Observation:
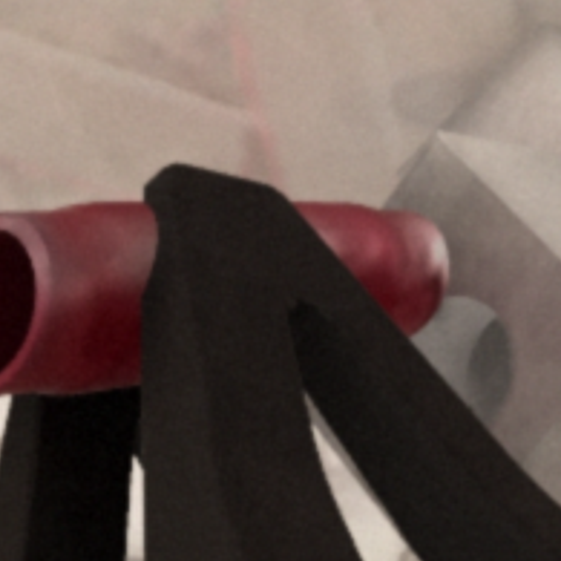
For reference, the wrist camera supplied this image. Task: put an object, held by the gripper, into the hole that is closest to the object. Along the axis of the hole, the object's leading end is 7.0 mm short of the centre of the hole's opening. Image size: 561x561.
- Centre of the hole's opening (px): (446, 373)
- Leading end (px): (393, 276)
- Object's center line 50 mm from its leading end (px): (50, 301)
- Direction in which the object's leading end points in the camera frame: [0.61, 0.12, 0.78]
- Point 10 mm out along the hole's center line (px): (393, 374)
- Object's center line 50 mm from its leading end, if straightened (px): (43, 255)
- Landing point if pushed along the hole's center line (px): (429, 278)
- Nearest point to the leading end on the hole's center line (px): (410, 374)
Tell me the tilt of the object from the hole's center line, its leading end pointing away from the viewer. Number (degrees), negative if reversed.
+1
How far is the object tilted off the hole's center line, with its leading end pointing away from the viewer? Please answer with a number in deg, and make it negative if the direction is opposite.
+1
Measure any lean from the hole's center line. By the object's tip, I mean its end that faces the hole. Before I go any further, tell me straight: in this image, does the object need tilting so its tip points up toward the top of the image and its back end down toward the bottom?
No
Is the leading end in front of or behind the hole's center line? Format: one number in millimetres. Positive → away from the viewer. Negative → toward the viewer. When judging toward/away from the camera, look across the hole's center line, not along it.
+2
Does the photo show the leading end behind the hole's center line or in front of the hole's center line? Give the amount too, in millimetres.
Behind, 2 mm
